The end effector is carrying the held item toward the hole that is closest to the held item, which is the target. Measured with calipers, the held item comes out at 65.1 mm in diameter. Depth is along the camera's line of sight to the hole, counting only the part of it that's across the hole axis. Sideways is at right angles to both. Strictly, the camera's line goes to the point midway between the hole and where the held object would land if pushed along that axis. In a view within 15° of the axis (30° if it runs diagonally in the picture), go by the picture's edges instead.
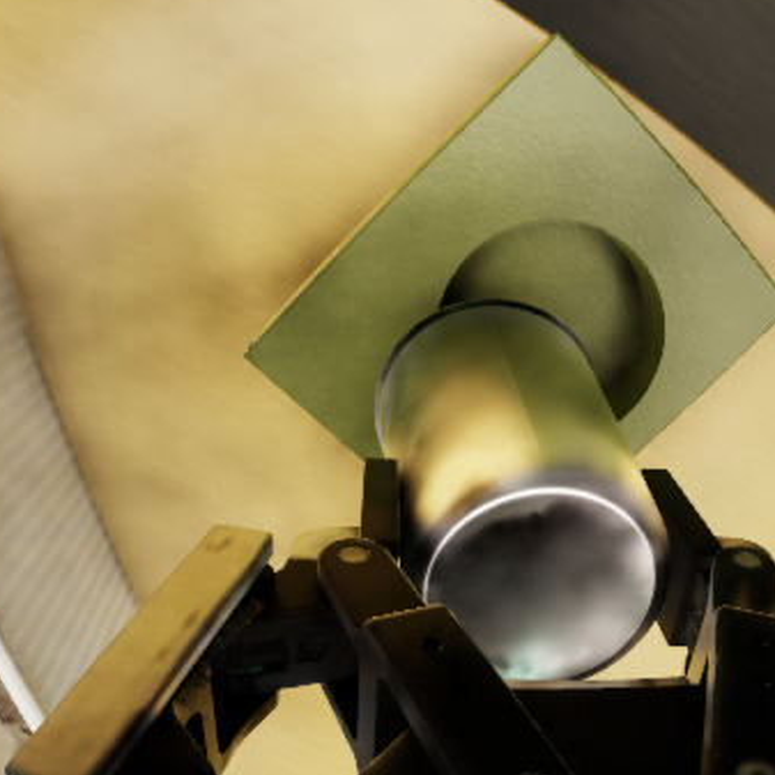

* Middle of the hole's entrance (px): (553, 337)
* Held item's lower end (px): (489, 409)
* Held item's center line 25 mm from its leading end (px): (499, 445)
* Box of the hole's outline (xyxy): [434, 218, 664, 447]
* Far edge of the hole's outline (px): (599, 434)
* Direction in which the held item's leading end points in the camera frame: [0.03, -0.38, 0.92]
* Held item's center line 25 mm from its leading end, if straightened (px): (499, 443)
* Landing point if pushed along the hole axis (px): (484, 394)
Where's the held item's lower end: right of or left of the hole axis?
Left
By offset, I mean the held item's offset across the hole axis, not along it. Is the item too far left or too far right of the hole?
left
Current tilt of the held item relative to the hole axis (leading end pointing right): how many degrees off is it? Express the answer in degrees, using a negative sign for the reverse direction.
1
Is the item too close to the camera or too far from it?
Too far
